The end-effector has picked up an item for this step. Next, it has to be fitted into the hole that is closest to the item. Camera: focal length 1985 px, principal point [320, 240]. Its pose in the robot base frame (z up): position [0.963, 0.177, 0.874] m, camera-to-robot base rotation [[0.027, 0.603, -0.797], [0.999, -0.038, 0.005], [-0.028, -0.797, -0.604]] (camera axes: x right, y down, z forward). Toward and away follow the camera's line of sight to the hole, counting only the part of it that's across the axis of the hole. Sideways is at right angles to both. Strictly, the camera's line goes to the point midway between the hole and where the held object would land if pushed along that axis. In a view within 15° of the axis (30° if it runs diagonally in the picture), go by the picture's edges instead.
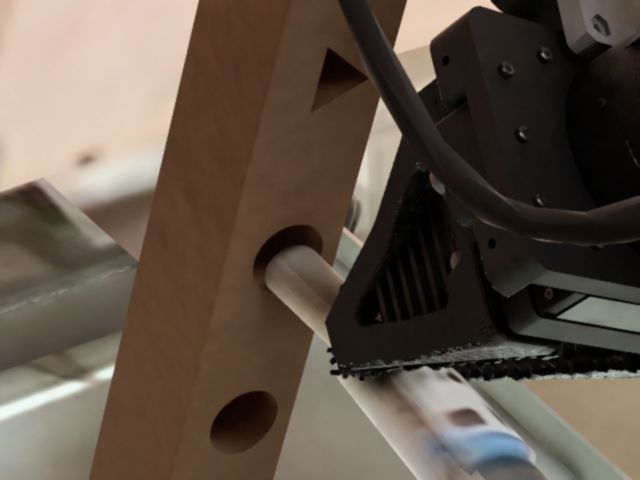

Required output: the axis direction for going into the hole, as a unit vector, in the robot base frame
[-0.85, -0.53, 0.00]
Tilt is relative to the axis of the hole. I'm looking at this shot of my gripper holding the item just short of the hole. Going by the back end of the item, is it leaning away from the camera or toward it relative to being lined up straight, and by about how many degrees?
Toward the camera, 6°
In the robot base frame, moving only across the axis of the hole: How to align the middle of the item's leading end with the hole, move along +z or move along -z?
+z
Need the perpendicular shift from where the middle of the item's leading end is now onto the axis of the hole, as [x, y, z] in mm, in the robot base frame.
[-0.4, 0.6, 1.7]
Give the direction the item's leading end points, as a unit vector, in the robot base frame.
[-0.90, -0.43, -0.06]
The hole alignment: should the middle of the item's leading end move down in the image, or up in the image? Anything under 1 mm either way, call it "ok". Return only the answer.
up
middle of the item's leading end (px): [291, 268]
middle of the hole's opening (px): [288, 258]
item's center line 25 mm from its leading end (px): [332, 314]
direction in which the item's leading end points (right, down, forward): [-0.45, -0.48, 0.75]
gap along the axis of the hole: 2.8 mm
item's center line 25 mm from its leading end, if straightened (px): [341, 315]
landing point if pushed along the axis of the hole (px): [286, 263]
